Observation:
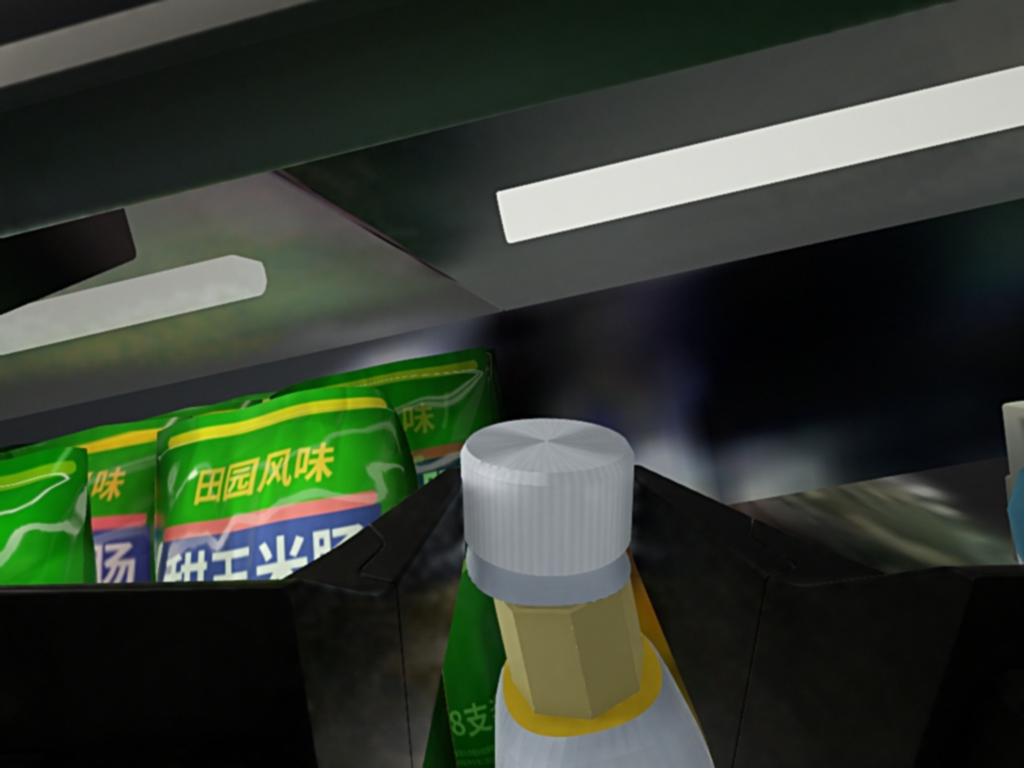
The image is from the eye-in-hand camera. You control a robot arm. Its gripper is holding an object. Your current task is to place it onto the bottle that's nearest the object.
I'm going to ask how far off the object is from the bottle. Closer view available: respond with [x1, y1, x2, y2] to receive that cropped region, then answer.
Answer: [400, 380, 650, 630]
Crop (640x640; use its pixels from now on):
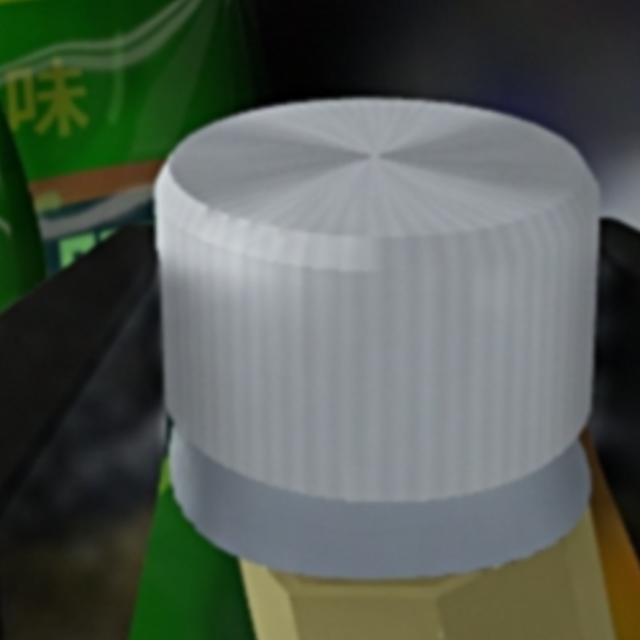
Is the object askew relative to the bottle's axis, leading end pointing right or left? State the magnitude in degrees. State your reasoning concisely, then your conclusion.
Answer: Leading end at (374, 441)
20 mm back along its center line: (374, 228)
If it were straight, that would be at (328, 224)
The difference has a component of 44.4 px right
At about 11.67 px/mm, that's 44.4 / 11.67 = 3.8 mm
Its top leans asin(3.8 / 20) = 11° that way, so its leading end points left
Answer: left, 11°
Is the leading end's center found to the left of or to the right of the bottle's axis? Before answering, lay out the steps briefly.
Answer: Leading end at (374, 441), bottle at (408, 494)
Gap along the axis ≈ 5.6 mm
Pushed straight on, it lands at (386, 500)
Its miss has a component of 22.0 px left
Scale that way ≈ 11.27 px/mm
Offset = 22.0 / 11.27 = 2.0 mm
Answer: left
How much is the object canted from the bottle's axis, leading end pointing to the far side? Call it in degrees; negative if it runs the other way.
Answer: +7
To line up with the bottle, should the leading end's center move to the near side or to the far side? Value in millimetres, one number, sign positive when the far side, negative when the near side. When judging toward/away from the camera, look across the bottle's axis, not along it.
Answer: +0.2
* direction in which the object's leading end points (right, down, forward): [0.01, 0.98, 0.21]
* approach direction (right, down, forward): [0.21, 0.97, 0.09]
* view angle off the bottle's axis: 62°
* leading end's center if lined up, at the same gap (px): (395, 435)
